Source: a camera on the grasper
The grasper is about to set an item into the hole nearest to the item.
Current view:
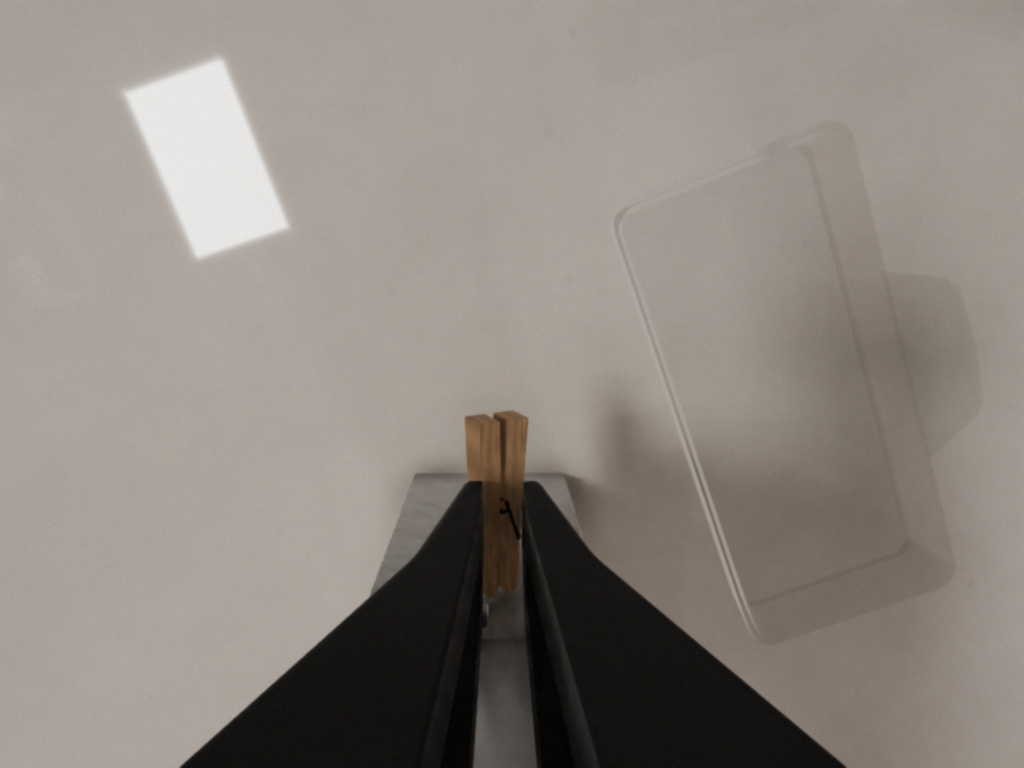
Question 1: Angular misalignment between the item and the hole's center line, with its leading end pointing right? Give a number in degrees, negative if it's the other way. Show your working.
Leading end at (494, 586)
30 mm back along its center line: (496, 448)
If it were straight, that would be at (493, 449)
The difference has a component of 3.1 px right
At about 5.1 px/mm, that's 3.1 / 5.1 = 0.6 mm
Its rear end leans asin(0.6 / 30) = 1° that way, so its leading end points left
So: -1
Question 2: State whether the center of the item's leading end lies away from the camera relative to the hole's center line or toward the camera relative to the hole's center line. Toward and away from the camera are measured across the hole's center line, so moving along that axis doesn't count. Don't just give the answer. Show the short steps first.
Leading end at (494, 586), hole at (462, 615)
Gap along the axis ≈ 2.5 mm
Pushed straight in, it lands at (494, 597)
Its miss has a component of 17.1 px away from the camera
Scale that way ≈ 2.91 px/mm
Offset = 17.1 / 2.91 = 5.9 mm
So: Away
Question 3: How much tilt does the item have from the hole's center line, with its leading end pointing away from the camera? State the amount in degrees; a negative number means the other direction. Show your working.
Leading end at (494, 586)
30 mm back along its center line: (496, 448)
If it were straight, that would be at (493, 449)
The difference has a component of 0.3 px away from the camera
At about 1.69 px/mm, that's 0.3 / 1.69 = 0.2 mm
Its rear end leans asin(0.2 / 30) = 0° that way
So: 0
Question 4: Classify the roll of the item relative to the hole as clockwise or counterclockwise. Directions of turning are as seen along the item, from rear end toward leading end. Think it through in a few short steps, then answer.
Across its leading end, its midline runs from (476, 591) to (510, 581)
Matched to the hole, that would run from (474, 586) to (513, 586)
So it's rolled about 28° counterclockwise
So: Counterclockwise
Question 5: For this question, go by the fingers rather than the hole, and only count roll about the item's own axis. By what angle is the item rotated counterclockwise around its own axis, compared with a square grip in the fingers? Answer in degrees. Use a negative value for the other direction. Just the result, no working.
28
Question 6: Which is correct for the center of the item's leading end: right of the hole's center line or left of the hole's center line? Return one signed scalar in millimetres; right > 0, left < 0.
6.4
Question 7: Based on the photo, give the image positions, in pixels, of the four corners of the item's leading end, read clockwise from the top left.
(470, 584), (503, 574), (518, 589), (483, 599)
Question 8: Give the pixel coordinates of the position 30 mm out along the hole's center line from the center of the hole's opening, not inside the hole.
(460, 472)
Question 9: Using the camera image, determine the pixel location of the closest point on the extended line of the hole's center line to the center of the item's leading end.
(462, 604)
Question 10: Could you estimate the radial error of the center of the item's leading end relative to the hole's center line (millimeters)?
8.7 mm
